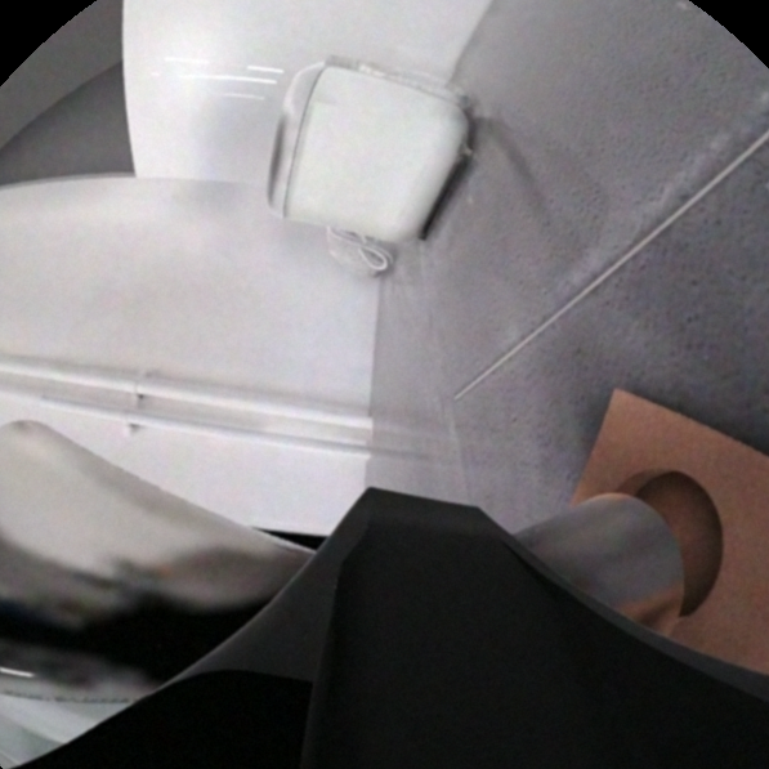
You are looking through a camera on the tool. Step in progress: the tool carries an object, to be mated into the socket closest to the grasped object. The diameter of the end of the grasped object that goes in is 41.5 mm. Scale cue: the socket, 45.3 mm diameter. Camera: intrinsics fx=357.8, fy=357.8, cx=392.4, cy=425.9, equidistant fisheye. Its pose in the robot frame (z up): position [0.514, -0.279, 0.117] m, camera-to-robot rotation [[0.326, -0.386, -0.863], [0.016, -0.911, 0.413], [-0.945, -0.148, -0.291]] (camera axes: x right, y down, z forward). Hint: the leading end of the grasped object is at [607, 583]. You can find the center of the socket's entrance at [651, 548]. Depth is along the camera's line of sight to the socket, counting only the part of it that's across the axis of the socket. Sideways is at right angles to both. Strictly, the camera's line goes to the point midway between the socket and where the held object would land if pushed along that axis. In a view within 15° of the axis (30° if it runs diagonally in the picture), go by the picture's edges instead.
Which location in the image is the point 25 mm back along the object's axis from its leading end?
[524, 600]
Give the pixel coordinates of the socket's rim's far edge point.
[594, 561]
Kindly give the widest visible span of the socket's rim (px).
160
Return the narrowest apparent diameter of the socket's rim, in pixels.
128
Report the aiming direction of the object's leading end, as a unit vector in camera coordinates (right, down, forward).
[0.95, 0.12, 0.28]
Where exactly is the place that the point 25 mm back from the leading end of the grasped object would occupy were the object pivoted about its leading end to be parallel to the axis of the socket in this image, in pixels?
[526, 596]
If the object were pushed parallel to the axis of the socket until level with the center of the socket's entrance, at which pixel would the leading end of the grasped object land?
[658, 570]
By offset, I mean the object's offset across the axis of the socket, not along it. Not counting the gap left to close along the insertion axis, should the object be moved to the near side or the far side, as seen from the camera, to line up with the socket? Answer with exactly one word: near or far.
far
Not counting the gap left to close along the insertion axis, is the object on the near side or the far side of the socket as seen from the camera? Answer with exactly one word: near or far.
near
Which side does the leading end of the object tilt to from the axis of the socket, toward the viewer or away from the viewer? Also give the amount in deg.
1 deg toward
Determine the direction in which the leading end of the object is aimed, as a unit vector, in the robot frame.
[0.02, 0.03, -1.00]
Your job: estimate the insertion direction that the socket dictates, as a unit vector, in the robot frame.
[0.00, 0.00, -1.00]
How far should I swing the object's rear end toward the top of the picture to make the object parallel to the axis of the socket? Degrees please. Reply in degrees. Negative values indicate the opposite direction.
1
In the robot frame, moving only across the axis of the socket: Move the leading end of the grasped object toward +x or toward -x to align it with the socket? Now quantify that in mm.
1.5 mm -x
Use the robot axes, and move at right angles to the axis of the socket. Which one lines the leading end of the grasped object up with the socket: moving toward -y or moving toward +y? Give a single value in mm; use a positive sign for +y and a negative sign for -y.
6.5
